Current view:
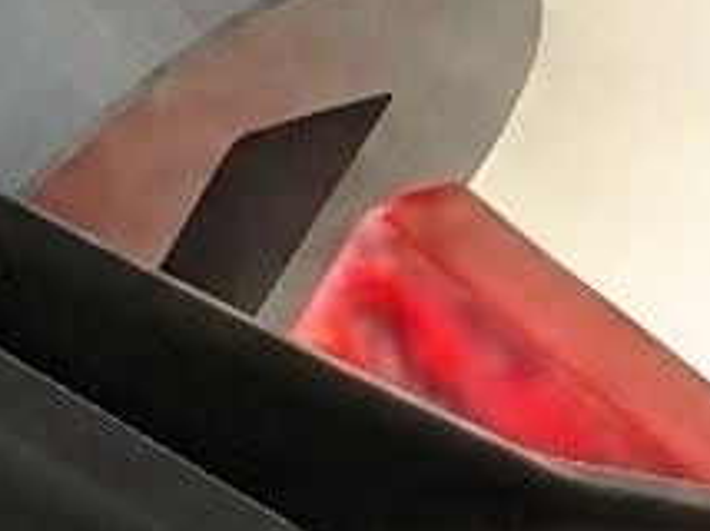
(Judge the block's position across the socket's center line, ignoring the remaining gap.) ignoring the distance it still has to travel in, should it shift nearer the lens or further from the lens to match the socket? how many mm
nearer the lens, 2.5 mm
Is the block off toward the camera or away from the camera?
away from the camera
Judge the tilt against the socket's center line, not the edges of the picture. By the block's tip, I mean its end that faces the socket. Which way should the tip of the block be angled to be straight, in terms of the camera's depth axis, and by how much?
Away from the camera, 4°
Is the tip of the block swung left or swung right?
It's swung left.
